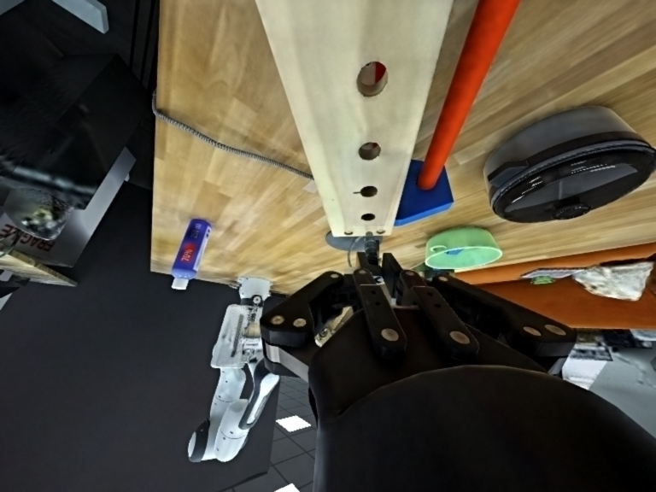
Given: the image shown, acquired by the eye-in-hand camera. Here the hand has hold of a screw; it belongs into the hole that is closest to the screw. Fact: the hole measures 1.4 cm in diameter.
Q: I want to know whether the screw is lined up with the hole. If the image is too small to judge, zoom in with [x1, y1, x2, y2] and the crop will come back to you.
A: [320, 190, 420, 290]
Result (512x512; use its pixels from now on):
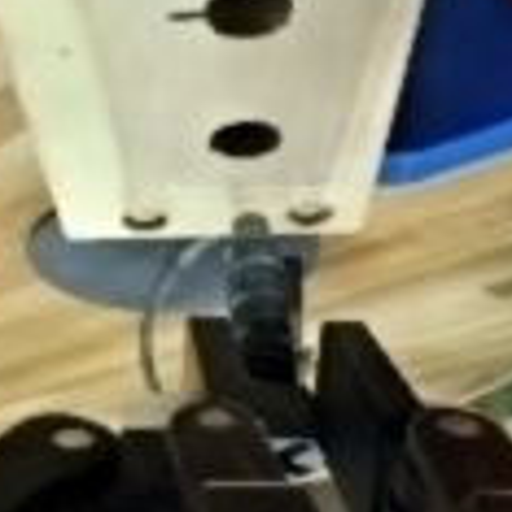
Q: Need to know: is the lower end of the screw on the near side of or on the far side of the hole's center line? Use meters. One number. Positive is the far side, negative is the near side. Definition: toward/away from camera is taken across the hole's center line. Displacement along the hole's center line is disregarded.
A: 0.0034
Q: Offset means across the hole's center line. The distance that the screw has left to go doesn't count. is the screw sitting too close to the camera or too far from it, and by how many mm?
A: too far from the camera, 3.4 mm
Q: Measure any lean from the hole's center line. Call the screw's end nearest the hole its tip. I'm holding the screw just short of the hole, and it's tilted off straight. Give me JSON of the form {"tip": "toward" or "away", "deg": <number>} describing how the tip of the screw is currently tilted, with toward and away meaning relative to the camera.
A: {"tip": "away", "deg": 12}
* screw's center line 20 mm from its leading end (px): (258, 306)
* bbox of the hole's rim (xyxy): [210, 122, 281, 158]
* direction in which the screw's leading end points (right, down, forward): [0.05, -0.81, 0.58]
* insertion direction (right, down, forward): [0.05, -0.92, 0.40]
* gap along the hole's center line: 0.0168 m
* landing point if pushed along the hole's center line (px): (247, 150)
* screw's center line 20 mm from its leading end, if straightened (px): (252, 317)
